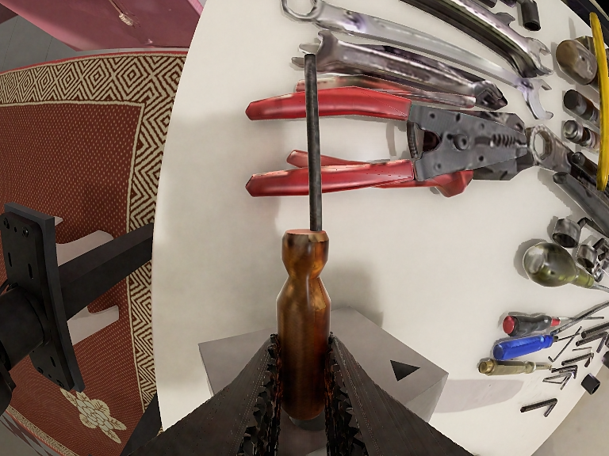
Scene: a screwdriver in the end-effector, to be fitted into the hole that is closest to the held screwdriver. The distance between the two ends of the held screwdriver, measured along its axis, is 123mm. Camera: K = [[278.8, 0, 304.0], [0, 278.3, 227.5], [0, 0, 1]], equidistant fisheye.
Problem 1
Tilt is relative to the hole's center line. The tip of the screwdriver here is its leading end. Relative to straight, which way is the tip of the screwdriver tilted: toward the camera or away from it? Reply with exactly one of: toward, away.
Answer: toward
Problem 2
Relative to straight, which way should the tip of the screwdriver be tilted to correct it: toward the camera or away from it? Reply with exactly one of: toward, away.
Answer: away
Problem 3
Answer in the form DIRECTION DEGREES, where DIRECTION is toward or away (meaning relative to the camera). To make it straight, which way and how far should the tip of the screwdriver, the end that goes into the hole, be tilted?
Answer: away 6
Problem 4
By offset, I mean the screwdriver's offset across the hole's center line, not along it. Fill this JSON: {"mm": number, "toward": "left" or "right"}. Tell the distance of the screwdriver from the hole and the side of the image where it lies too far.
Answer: {"mm": 3.8, "toward": "left"}
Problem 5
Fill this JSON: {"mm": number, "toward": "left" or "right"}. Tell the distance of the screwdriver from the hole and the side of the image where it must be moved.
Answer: {"mm": 3.8, "toward": "right"}
